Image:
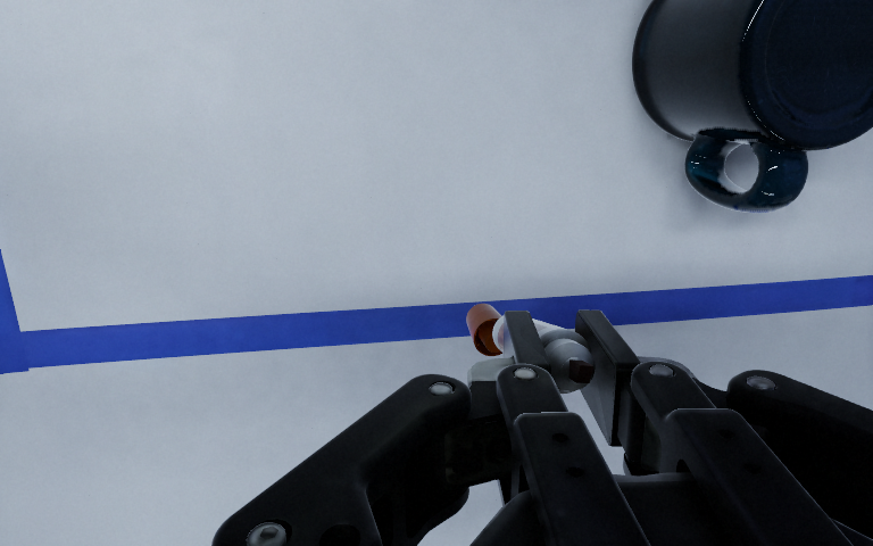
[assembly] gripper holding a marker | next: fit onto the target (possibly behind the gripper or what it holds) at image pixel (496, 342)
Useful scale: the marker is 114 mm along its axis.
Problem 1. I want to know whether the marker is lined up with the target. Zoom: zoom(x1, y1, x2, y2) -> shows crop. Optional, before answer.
zoom(450, 280, 570, 400)
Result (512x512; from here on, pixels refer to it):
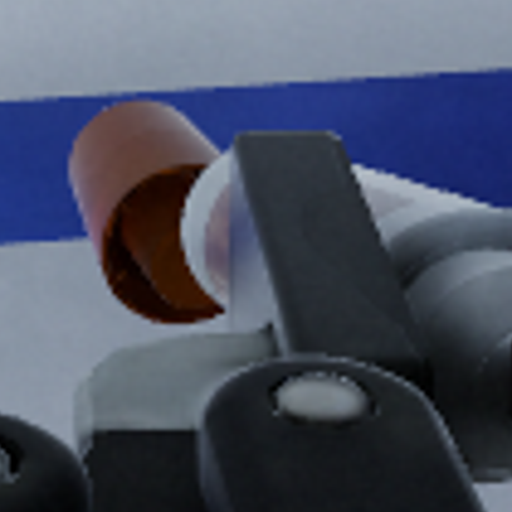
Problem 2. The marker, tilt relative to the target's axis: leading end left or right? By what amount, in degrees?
Right, 8 deg
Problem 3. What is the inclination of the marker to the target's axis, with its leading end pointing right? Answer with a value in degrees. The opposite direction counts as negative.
8
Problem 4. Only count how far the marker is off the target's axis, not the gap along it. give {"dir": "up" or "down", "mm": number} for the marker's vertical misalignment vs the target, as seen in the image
{"dir": "up", "mm": 5.9}
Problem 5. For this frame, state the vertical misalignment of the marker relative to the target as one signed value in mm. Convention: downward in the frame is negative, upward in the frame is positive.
+5.9 mm
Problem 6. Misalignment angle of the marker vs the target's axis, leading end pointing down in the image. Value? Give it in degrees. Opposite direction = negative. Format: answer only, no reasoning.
20
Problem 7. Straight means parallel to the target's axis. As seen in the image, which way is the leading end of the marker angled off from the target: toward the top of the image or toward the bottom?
bottom
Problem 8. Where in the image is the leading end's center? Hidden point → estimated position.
(270, 230)
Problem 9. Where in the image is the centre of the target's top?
(200, 267)
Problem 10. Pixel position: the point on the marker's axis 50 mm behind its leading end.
(363, 282)
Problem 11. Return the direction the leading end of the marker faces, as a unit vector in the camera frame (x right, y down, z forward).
[-0.01, 0.02, 1.00]
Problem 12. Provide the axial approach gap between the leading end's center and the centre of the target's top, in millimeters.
4.7 mm
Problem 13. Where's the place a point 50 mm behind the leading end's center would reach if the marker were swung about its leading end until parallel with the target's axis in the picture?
(447, 487)
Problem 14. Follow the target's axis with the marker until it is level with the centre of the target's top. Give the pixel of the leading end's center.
(257, 210)
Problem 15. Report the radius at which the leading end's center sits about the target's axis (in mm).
8.1 mm
